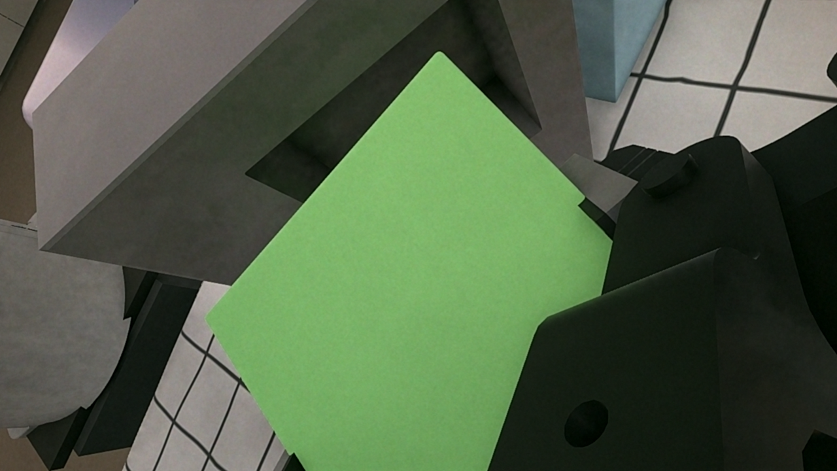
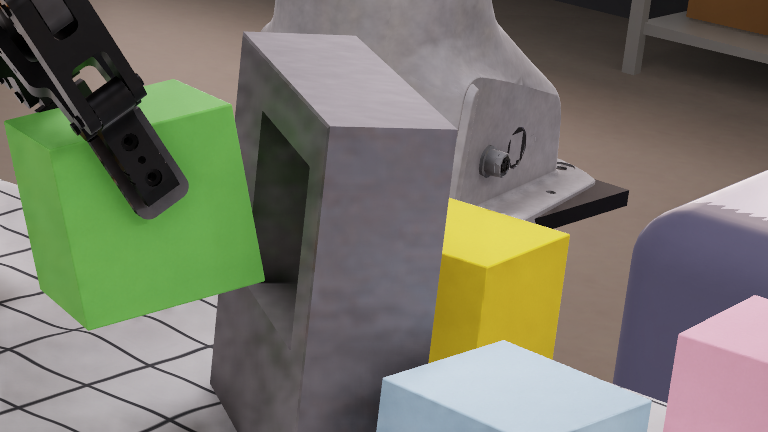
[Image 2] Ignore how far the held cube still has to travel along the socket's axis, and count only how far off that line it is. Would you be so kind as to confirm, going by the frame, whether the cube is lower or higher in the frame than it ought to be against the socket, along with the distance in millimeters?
Higher, 19.1 mm
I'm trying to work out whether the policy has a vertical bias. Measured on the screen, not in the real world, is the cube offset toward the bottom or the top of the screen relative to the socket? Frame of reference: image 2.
Top
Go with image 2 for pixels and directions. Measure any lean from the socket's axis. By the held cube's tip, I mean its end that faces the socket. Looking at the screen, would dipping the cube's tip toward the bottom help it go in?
Yes
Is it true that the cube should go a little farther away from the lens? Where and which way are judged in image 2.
No
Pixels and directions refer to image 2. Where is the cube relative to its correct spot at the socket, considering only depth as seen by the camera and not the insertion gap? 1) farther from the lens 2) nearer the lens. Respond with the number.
1
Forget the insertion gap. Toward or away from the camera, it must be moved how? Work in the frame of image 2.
Toward the camera
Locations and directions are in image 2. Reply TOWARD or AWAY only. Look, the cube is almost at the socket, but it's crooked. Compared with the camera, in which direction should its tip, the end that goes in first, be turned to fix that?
TOWARD
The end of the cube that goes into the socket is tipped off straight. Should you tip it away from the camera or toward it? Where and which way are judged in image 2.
toward
